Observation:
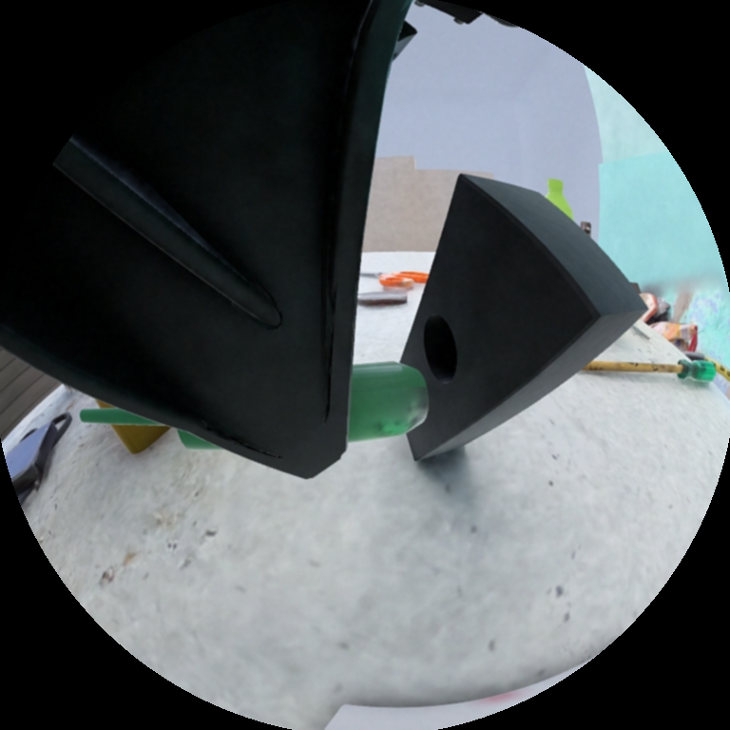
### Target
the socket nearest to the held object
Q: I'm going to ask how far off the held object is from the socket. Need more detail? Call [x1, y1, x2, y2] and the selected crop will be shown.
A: [290, 290, 540, 540]
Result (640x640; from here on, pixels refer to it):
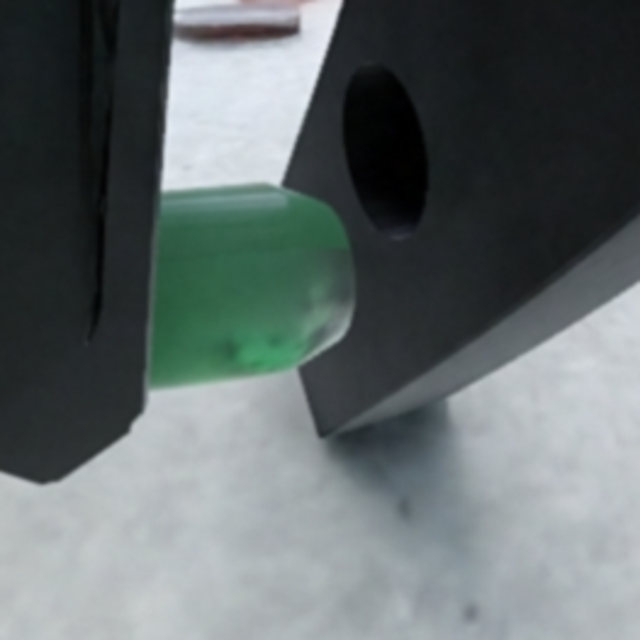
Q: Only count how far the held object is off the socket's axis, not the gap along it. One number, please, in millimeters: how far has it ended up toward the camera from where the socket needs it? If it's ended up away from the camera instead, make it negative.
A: +4.8 mm
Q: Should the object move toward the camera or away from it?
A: away
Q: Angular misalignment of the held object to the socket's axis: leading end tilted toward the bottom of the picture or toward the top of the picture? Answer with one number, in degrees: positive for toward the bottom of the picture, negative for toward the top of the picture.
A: +6
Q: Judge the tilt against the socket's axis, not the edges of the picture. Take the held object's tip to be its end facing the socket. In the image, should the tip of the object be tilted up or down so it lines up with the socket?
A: up
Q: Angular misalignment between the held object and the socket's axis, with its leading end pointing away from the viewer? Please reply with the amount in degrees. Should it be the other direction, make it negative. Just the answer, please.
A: +4
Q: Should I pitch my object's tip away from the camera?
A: No.
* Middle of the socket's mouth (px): (380, 151)
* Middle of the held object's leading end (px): (339, 269)
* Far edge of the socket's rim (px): (347, 164)
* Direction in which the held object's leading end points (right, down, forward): [0.97, -0.07, 0.24]
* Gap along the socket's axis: 9.5 mm
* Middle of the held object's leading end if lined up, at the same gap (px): (302, 165)
